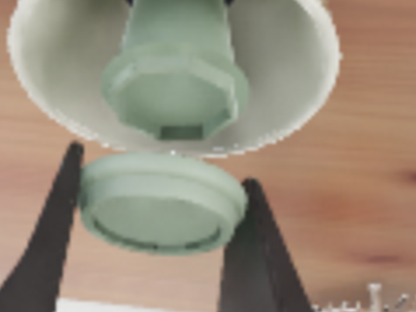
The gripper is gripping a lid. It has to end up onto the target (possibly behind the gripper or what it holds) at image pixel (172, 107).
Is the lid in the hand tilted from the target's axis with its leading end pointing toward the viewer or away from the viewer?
Toward
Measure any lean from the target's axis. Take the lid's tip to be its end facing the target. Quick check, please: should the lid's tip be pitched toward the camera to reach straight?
No
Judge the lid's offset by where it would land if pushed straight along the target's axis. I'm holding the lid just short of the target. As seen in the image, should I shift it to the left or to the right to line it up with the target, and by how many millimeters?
To the right, 2 mm
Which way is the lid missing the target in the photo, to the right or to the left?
It's missing it to the left.
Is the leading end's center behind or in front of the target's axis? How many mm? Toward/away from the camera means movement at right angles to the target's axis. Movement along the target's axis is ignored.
1 mm behind
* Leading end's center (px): (158, 193)
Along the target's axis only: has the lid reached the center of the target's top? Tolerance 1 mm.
No
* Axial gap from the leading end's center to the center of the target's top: 21 mm
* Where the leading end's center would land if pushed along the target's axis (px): (164, 108)
